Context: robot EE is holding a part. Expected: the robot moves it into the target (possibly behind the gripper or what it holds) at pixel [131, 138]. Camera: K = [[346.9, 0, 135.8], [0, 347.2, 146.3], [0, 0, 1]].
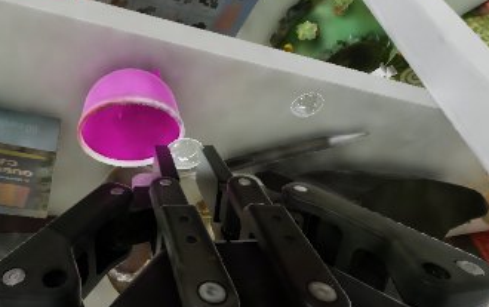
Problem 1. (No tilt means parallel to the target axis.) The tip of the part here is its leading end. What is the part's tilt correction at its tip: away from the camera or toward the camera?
The tip needs 7° toward the camera.
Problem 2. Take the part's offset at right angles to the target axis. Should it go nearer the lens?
No
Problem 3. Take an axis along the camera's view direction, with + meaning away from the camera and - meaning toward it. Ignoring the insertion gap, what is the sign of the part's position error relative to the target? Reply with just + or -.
-
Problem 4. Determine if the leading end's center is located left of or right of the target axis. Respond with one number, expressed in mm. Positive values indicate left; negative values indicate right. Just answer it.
-27
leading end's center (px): [183, 149]
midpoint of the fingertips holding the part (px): [182, 163]
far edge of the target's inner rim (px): [135, 165]
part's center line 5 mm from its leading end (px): [184, 157]
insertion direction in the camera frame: [-0.02, -0.81, 0.59]
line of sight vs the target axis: 53°
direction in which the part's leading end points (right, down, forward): [-0.03, -0.73, 0.68]
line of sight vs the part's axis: 48°
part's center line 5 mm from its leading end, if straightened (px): [184, 157]
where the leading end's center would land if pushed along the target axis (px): [180, 126]
